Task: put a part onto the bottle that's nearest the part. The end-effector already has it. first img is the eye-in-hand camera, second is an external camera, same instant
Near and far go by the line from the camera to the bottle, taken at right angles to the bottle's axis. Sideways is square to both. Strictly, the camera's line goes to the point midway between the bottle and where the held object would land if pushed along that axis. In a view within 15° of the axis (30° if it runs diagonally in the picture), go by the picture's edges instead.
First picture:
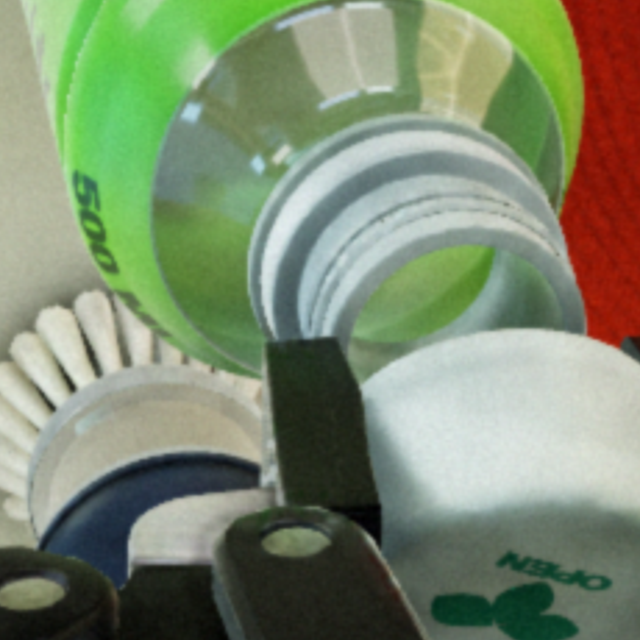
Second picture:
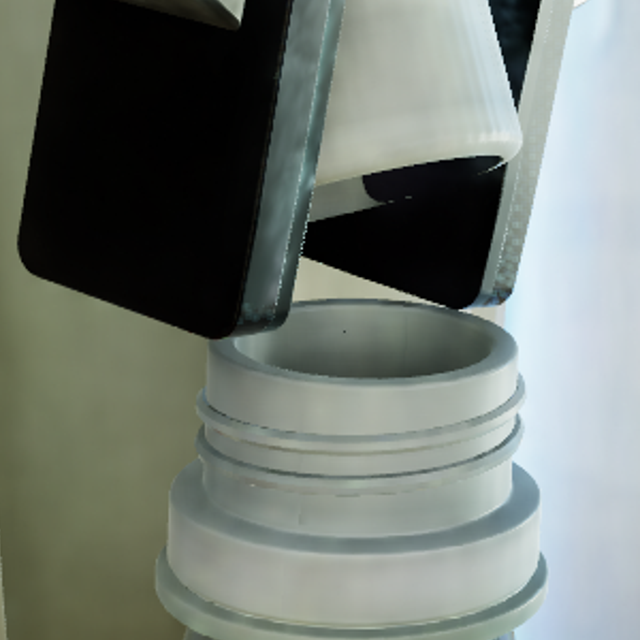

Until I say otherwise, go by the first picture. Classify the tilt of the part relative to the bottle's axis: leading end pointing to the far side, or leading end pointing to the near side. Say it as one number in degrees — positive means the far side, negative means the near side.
-17.6
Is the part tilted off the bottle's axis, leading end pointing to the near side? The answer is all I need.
yes
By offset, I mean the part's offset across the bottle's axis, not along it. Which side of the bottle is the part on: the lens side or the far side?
the far side
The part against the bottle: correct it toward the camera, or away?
toward the camera
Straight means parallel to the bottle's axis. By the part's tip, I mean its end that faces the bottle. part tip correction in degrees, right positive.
-17.0
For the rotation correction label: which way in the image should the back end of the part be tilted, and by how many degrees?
Right, 17.0°
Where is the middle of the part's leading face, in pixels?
[495, 428]
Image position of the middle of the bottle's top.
[457, 348]
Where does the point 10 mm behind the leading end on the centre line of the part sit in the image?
[512, 524]
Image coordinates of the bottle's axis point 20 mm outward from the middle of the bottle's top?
[525, 458]
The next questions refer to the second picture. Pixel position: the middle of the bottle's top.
[364, 338]
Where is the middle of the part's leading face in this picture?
[345, 197]
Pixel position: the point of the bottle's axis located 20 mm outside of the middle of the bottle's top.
[371, 96]
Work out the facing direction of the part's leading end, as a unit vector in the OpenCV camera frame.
[0.24, 0.97, -0.04]
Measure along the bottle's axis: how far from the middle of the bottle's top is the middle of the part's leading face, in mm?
12 mm
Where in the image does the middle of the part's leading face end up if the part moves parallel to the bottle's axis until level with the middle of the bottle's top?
[342, 334]
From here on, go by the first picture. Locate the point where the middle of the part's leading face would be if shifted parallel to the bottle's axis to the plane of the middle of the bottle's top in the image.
[458, 367]
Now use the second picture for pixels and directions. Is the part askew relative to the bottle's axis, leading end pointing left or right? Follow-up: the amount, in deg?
15.1° right
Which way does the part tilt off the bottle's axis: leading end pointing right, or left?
right
